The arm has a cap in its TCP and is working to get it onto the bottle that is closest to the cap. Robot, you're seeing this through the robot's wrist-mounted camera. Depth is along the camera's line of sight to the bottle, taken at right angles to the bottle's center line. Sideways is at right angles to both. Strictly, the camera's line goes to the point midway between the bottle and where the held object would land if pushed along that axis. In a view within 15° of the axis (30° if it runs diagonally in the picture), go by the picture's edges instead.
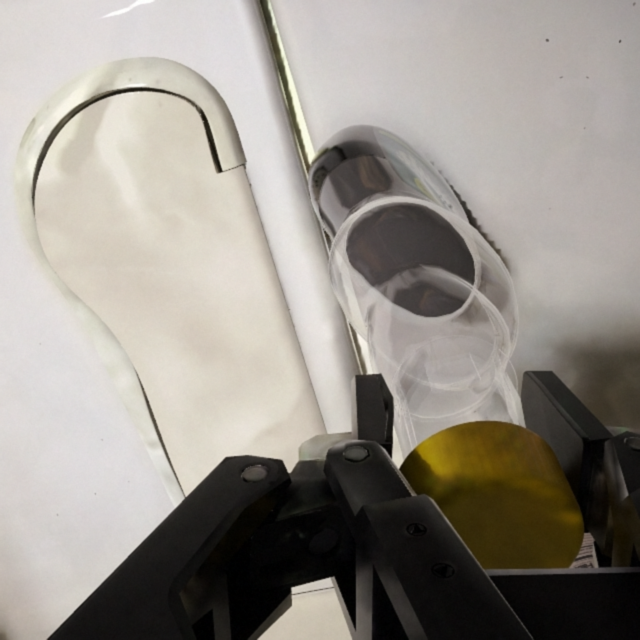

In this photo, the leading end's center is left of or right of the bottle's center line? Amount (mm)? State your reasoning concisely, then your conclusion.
Leading end at [476, 485], bottle at [466, 432]
Gap along the axis ≈ 19.5 mm
Pushed straight on, it lands at [459, 433]
Its miss has a component of 7.7 px left
Scale that way ≈ 4.27 px/mm
Offset = 7.7 / 4.27 = 1.8 mm
Final answer: 1.8 mm left
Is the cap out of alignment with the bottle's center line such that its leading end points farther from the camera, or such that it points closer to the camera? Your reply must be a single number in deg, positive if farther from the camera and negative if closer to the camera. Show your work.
Leading end at [476, 485]
10 mm back along its center line: [487, 520]
If it were straight, that would be at [486, 517]
The difference has a component of 3.8 px farther from the camera
At about 4.02 px/mm, that's 3.8 / 4.02 = 0.9 mm
Its rear end leans asin(0.9 / 10) = 5° that way, so its leading end points closer to the camera
Final answer: -5
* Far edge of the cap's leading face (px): [495, 540]
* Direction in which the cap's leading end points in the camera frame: [-0.01, -0.48, 0.87]
